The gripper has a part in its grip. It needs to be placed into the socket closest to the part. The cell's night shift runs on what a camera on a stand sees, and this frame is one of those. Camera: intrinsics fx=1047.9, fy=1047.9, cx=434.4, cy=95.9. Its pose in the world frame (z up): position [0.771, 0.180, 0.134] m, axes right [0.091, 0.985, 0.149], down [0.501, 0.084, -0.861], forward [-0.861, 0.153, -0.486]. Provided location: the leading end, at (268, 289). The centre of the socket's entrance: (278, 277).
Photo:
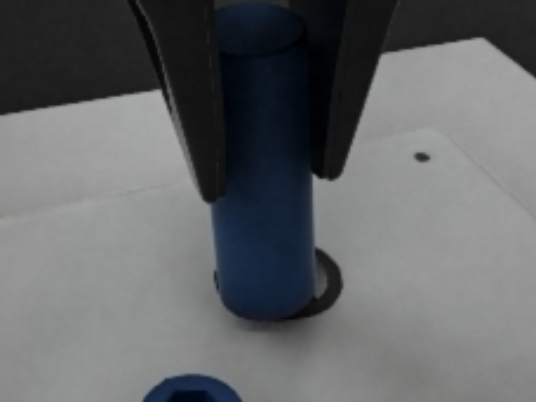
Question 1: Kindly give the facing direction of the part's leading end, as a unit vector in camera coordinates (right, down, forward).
[-0.03, 0.84, 0.54]
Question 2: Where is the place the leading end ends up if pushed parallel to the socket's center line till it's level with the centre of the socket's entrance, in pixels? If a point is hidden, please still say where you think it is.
(267, 298)
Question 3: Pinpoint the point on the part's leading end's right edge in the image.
(316, 288)
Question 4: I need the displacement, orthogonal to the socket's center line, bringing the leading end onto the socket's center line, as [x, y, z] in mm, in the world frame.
[-5.7, 1.6, 0.0]
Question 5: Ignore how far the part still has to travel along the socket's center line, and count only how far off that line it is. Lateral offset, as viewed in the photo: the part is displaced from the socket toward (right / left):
Left
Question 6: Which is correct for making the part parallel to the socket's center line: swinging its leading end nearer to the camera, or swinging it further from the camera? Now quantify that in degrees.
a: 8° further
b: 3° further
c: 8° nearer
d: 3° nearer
d
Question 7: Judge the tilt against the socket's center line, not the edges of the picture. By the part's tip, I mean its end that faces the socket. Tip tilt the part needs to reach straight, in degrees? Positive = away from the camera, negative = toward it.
-3°
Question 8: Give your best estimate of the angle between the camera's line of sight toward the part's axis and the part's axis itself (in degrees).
47°
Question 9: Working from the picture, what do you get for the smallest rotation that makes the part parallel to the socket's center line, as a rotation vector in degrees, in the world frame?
[-7, -3, 0]
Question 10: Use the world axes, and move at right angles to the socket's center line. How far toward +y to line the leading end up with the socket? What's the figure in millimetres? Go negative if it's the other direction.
1.6
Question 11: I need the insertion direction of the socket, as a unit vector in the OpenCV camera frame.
[-0.15, 0.86, 0.49]
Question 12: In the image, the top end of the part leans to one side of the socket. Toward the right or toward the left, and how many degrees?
Toward the left, 7°
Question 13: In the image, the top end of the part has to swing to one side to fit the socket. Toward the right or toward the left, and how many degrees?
Toward the right, 7°
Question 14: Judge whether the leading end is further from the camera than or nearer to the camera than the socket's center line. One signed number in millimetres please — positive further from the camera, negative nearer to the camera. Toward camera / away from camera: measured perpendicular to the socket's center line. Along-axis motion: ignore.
-5.7
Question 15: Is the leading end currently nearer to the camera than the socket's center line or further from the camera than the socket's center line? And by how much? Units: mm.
nearer, 5.7 mm
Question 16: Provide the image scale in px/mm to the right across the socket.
5.8
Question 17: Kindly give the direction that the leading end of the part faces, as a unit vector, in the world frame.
[-0.05, 0.12, -0.99]
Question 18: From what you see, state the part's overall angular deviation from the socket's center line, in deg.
7°
